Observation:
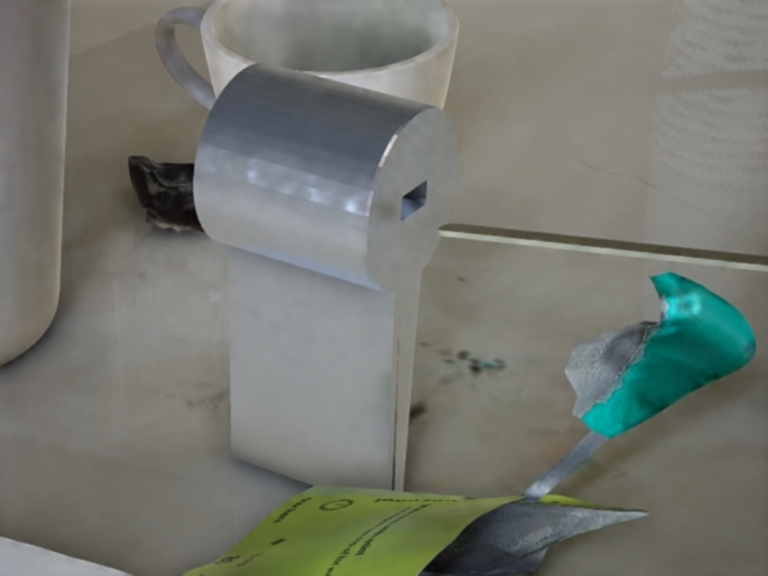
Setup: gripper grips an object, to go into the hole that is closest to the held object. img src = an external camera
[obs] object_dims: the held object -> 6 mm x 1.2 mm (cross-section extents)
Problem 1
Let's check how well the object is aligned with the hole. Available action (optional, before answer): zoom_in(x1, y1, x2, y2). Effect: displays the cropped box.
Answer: zoom_in(390, 130, 610, 350)
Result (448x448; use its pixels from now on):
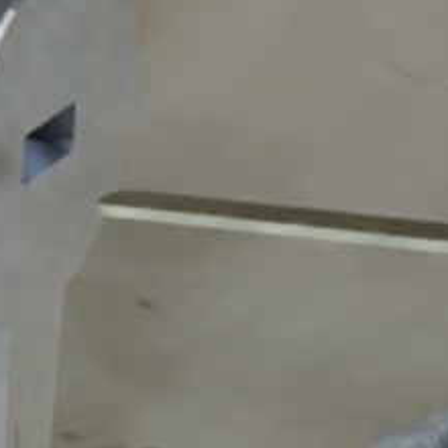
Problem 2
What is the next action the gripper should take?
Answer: Swing the object's back end 8° toward the bottom of the picture and 6° to the far side, pivoting on its leading end. Roll it 8° counterclockwise, as seen from its back end. Move the object 3.8 mm toward the top of the picture and 3.5 mm to the near side. Then guide it straight in.
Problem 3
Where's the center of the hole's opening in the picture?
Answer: [49, 143]
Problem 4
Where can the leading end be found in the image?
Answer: [105, 201]
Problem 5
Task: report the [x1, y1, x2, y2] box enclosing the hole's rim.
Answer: [21, 100, 76, 187]
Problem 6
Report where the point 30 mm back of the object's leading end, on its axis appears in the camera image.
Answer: [393, 232]
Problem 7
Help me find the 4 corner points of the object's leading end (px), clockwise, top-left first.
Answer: [89, 202], [120, 188], [120, 200], [89, 214]
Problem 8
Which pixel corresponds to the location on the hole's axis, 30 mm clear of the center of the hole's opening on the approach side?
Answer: [338, 224]
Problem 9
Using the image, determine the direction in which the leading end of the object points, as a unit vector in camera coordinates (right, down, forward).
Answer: [-0.85, -0.11, 0.51]
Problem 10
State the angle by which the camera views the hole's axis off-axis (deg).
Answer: 65°
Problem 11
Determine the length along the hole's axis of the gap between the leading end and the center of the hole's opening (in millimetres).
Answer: 5.6 mm
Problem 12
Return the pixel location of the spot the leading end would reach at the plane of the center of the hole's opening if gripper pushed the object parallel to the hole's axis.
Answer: [52, 186]
